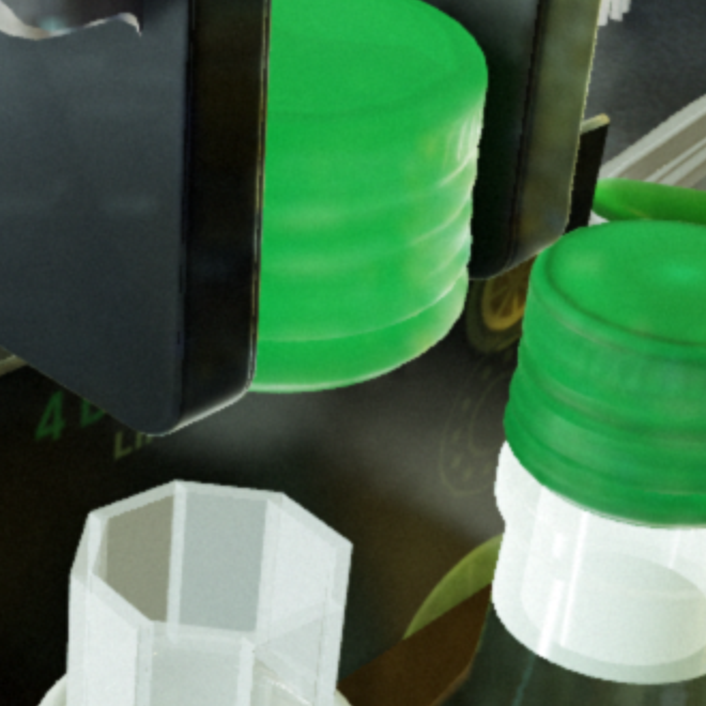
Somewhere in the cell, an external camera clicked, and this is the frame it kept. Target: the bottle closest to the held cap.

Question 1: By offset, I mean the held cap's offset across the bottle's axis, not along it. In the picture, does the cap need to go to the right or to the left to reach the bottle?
It needs to go to the left.
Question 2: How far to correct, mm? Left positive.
2 mm
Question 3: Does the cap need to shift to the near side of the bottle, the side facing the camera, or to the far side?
far
